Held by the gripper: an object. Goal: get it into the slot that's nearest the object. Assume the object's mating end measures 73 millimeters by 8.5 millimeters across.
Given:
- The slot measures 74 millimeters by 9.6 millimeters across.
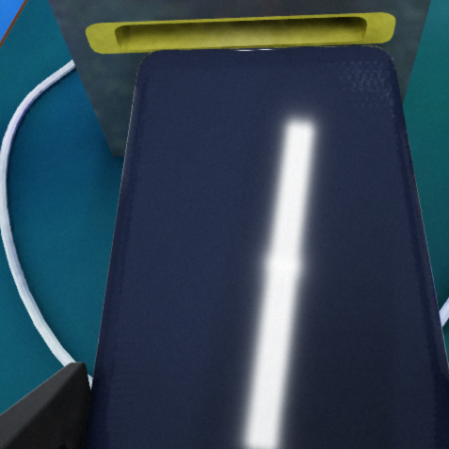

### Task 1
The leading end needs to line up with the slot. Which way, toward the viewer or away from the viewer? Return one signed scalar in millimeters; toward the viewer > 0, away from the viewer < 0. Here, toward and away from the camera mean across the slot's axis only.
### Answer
2.0
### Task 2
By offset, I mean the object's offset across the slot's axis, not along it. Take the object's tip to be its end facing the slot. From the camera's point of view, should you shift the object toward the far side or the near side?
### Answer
The near side
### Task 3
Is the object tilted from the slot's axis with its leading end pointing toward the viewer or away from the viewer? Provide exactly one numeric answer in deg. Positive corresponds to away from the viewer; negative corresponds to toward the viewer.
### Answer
-2.8
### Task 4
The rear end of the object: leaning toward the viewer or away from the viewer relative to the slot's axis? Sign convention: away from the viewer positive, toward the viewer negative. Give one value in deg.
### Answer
2.8
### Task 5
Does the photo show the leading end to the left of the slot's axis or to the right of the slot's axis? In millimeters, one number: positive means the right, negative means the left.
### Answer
7.1
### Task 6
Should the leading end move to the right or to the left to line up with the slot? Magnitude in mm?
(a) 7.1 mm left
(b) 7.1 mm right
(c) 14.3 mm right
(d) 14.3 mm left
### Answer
a
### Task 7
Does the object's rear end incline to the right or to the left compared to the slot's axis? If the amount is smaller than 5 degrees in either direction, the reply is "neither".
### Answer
neither
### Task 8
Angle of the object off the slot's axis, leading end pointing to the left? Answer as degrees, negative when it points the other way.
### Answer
-1.3
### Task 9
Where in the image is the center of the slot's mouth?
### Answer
(241, 33)
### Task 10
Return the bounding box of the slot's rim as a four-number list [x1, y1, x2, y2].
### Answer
[114, 17, 365, 49]
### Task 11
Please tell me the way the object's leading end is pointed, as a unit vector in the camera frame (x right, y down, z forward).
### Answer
[-0.01, -0.85, 0.52]
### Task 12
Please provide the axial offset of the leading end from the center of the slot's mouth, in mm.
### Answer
6.9 mm
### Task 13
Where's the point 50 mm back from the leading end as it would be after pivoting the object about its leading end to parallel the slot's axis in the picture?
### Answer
(273, 199)
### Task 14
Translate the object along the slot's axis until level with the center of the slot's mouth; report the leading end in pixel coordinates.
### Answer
(265, 38)
